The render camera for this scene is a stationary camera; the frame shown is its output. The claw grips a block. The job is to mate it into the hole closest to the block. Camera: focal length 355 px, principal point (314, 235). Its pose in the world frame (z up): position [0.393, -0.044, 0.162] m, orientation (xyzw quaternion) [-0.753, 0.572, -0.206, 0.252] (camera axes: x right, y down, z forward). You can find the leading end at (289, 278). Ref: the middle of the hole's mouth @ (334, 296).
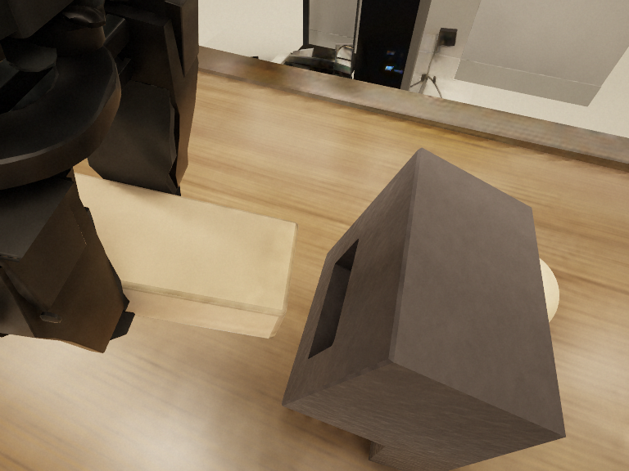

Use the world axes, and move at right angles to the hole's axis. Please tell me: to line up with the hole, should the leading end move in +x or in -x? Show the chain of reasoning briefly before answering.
Move down in the image ≈ -0.4 mm, along [-0.87, 0.18, -0.46]
Move away from the camera ≈ 2.7 mm, along [0.49, 0.31, -0.81]
x: -0.4 × -0.87 + 2.7 × 0.49 = 1.7 mm
Answer: +x
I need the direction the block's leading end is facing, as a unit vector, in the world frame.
[0.18, -0.96, -0.23]
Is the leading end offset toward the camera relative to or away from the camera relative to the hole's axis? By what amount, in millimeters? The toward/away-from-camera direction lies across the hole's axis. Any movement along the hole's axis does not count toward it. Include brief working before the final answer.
Leading end at (289, 278), hole at (334, 296)
Gap along the axis ≈ 14.2 mm
Pushed straight in, it lands at (336, 299)
Its miss has a component of 2.7 px toward the camera
Scale that way ≈ 0.98 px/mm
Offset = 2.7 / 0.98 = 2.8 mm
Answer: 2.8 mm toward
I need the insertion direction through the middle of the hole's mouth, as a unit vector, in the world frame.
[0.00, -0.93, -0.36]
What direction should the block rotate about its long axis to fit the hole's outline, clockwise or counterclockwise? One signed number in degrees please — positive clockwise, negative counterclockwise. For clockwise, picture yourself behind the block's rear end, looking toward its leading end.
+8
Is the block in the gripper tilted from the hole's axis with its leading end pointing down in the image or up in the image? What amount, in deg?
13° up
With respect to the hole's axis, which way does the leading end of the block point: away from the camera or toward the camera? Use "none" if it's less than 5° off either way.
none
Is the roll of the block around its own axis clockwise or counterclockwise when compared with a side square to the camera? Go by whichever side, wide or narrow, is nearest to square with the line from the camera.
counterclockwise
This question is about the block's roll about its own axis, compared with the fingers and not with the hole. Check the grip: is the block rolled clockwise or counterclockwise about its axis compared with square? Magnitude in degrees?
6° counterclockwise
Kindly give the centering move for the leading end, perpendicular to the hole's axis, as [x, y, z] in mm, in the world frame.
[1.7, 0.8, -2.0]
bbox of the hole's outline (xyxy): [307, 237, 359, 360]
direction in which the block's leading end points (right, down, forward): [0.96, 0.22, 0.15]
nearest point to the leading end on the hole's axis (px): (289, 276)
